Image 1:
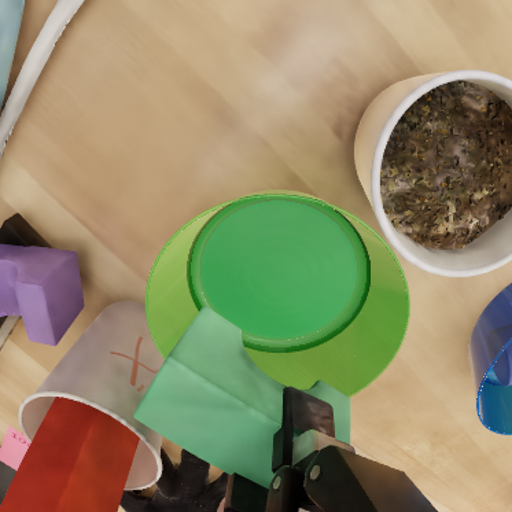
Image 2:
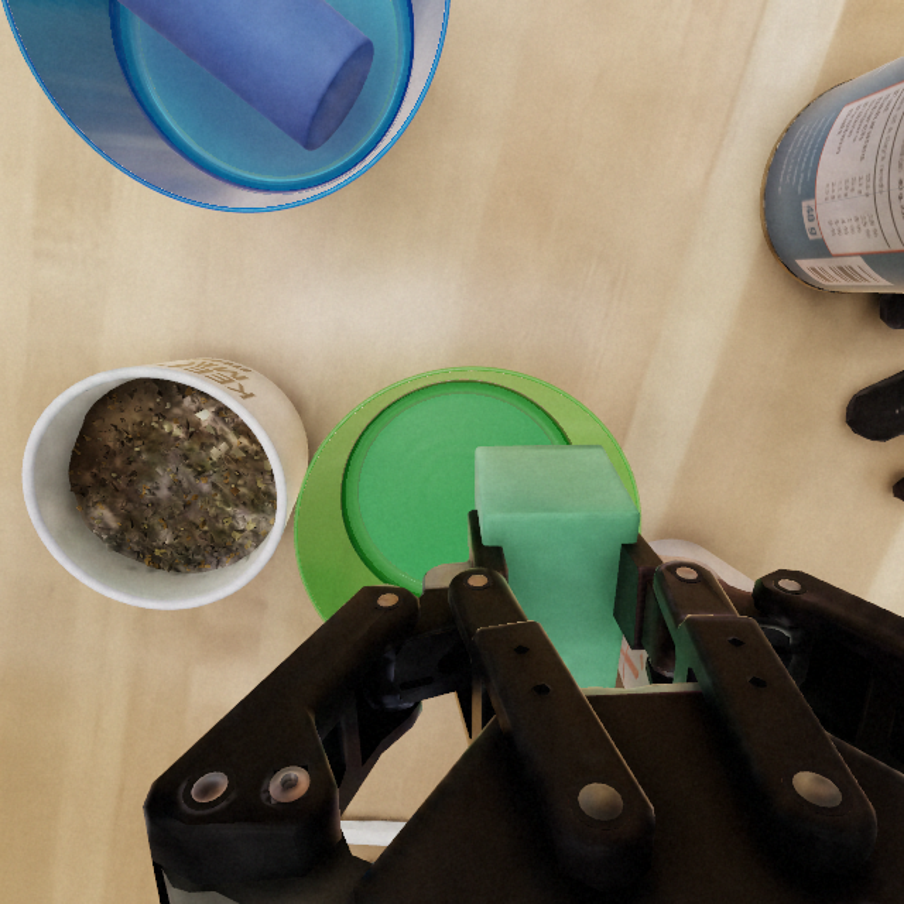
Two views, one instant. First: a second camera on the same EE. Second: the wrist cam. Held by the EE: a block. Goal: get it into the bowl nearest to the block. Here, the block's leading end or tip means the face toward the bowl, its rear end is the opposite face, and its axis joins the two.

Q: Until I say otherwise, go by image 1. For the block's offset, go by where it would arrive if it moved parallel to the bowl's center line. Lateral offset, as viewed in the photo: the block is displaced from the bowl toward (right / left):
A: Left
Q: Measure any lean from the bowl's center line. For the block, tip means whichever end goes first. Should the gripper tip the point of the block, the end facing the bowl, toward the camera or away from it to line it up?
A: Toward the camera
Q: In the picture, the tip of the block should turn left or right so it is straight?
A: left
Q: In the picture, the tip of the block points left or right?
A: right
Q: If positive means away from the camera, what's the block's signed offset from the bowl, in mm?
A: +18 mm
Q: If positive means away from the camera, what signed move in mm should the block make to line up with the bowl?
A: -18 mm
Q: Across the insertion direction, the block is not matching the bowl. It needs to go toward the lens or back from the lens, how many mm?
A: Toward the lens, 18 mm.
